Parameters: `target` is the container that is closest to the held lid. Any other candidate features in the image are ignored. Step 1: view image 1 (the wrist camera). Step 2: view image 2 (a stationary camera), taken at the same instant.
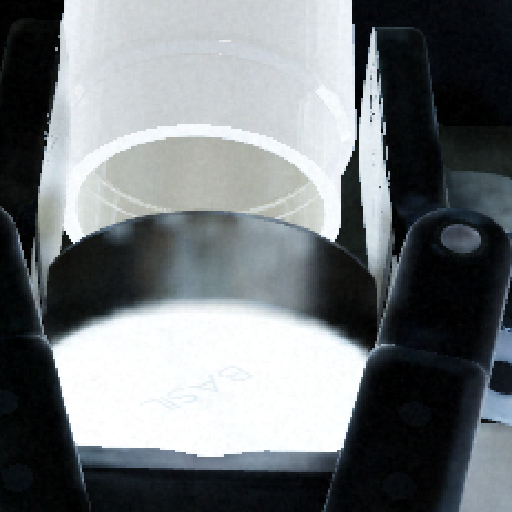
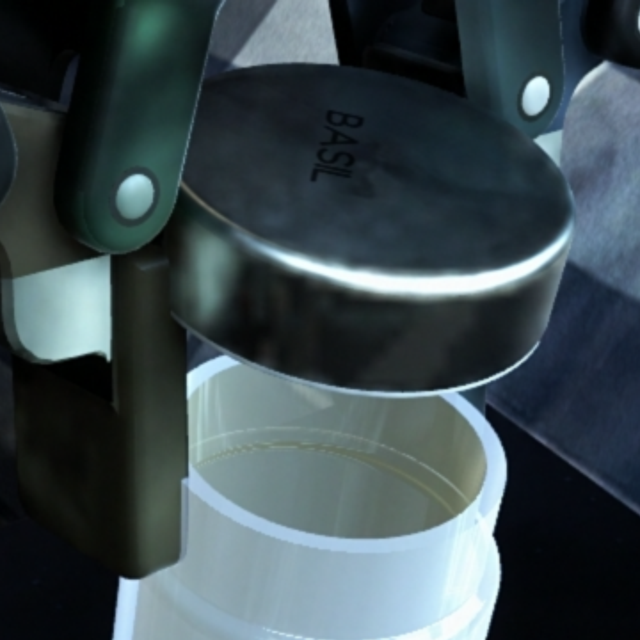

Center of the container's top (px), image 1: [200, 216]
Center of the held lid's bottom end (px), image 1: [210, 307]
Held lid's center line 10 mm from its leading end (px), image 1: [208, 376]
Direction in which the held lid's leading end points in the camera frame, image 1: [0.02, -0.86, 0.52]
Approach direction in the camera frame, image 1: [0.03, -0.83, 0.55]
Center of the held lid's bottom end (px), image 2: [344, 274]
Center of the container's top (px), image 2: [334, 440]
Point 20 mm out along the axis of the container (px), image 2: [362, 283]
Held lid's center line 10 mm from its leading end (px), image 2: [361, 192]
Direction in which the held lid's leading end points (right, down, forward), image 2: [-0.20, 0.77, 0.61]
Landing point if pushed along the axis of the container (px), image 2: [320, 414]
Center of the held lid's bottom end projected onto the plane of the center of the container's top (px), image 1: [215, 196]
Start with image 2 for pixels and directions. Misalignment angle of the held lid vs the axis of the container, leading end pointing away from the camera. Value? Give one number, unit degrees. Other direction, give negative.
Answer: +1
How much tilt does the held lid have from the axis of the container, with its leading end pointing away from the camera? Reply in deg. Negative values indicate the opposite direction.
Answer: +1
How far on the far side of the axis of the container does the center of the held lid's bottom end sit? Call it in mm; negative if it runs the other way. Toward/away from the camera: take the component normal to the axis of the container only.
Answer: +4.6
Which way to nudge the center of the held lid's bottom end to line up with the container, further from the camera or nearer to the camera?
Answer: Nearer
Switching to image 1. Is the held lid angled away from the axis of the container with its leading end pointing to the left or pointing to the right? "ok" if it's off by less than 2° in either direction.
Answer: ok
